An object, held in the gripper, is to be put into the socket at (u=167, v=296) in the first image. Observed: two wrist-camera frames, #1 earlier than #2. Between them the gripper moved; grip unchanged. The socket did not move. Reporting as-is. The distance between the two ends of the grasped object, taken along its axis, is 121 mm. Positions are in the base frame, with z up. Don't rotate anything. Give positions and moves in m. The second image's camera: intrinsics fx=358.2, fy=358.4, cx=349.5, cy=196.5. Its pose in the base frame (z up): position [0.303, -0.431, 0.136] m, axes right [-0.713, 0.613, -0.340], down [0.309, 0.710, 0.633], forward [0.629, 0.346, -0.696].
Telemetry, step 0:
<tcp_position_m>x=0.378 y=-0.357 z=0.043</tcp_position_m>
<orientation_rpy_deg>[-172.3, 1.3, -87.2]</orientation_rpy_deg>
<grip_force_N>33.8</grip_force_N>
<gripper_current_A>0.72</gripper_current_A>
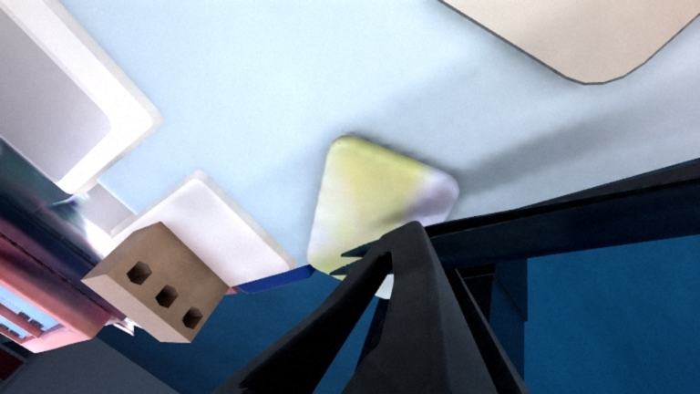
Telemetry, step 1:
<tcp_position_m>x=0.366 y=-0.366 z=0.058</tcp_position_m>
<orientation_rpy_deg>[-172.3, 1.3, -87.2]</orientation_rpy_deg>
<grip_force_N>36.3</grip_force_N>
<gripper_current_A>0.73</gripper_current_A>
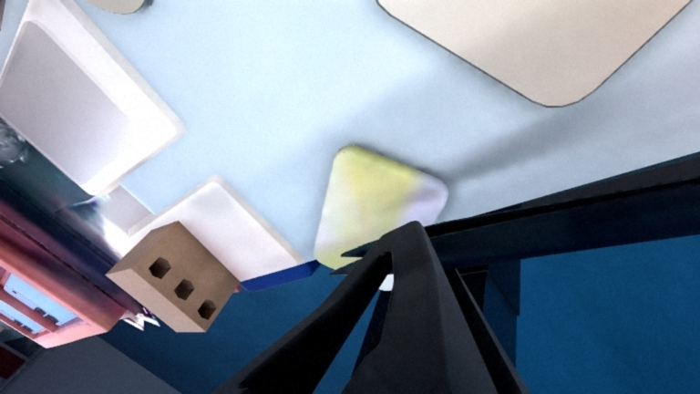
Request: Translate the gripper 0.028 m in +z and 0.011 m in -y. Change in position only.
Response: x=0.000 y=-0.011 z=0.028
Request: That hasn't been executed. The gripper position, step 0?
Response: x=0.378 y=-0.357 z=0.043
